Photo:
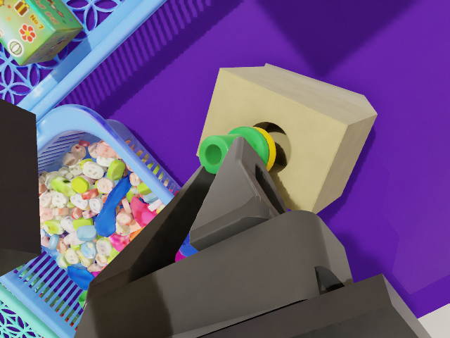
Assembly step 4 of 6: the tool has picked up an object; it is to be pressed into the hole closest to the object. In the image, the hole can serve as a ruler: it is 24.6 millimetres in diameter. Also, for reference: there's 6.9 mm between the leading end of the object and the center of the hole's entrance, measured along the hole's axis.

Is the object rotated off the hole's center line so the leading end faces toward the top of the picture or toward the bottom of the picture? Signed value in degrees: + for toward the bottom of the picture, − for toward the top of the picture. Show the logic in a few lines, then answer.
Leading end at [254, 151]
30 mm back along its center line: [215, 154]
If it were straight, that would be at [216, 165]
The difference has a component of 10.2 px toward the top of the picture
At about 2.53 px/mm, that's 10.2 / 2.53 = 4.0 mm
Its rear end leans asin(4.0 / 30) = 8° that way, so its leading end points toward the bottom of the picture
So: 8
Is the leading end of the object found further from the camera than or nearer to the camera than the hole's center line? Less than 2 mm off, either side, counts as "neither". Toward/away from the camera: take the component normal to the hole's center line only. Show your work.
Leading end at [254, 151], hole at [266, 148]
Gap along the axis ≈ 6.9 mm
Pushed straight in, it lands at [262, 149]
Its miss has a component of 4.8 px further from the camera
Scale that way ≈ 1.86 px/mm
Offset = 4.8 / 1.86 = 2.6 mm
So: further
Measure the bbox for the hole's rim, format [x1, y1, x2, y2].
[244, 121, 291, 174]
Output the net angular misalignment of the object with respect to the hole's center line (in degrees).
8
